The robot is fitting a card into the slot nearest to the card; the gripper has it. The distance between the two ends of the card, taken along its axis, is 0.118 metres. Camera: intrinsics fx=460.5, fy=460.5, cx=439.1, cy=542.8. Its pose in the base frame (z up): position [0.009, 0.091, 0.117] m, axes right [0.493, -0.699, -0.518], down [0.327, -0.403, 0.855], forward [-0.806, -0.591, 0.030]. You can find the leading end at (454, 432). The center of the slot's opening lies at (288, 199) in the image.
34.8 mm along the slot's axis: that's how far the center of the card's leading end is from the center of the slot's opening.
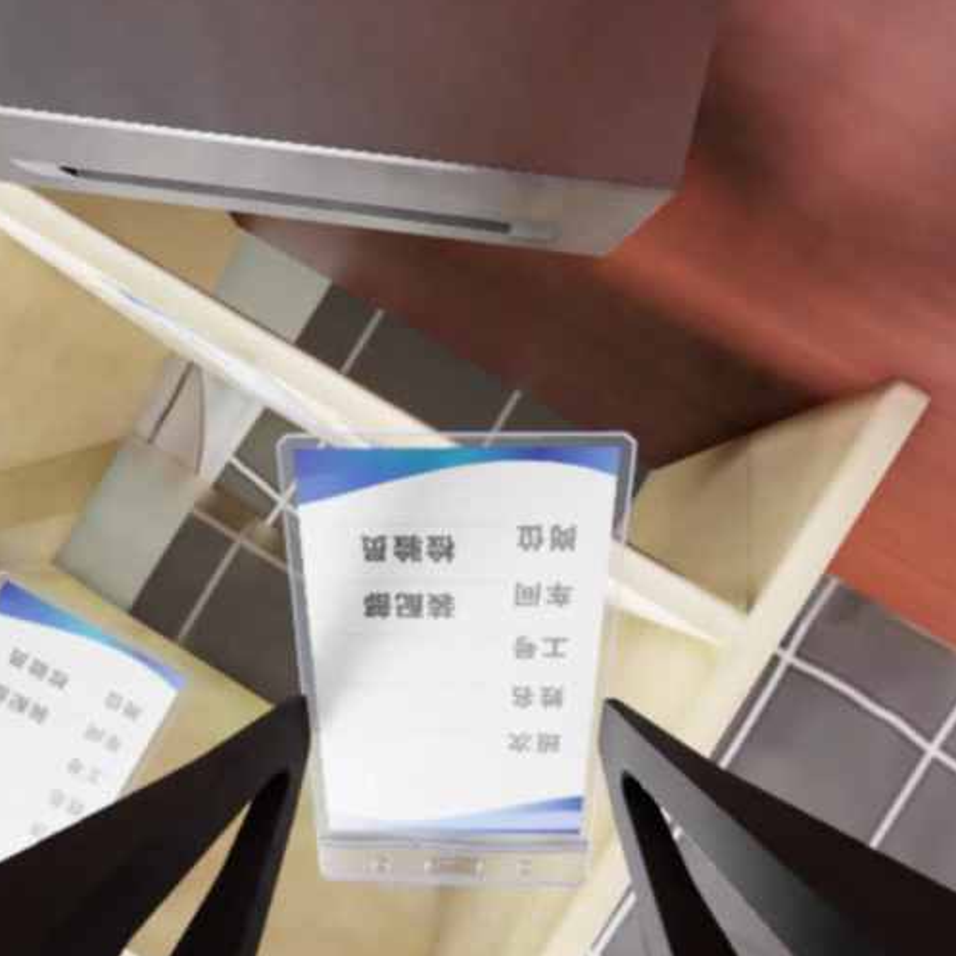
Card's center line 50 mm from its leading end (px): (454, 660)
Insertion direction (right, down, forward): [0.12, -0.94, -0.31]
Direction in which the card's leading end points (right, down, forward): [-0.01, -0.96, -0.29]
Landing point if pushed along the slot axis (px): (480, 224)
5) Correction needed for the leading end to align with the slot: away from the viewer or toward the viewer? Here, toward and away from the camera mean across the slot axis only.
Away
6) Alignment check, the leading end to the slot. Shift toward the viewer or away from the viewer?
Away
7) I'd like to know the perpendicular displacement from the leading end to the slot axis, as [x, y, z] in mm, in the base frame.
[-16.7, 24.6, 13.6]
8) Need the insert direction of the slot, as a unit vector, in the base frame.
[0.00, 0.48, -0.88]
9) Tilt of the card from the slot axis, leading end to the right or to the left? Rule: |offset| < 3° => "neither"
Left
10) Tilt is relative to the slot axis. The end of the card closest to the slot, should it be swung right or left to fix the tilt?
It should be swung right.
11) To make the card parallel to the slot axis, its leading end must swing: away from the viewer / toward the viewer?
Toward
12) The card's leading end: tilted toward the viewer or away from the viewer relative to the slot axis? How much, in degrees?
Away, 3°
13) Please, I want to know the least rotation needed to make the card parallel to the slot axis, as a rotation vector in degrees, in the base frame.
[-5, -4, -2]
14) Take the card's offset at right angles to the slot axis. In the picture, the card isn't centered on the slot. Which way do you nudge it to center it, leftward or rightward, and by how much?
Leftward, 32.3 mm
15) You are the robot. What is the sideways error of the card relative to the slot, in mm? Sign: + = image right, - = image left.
+32.3 mm
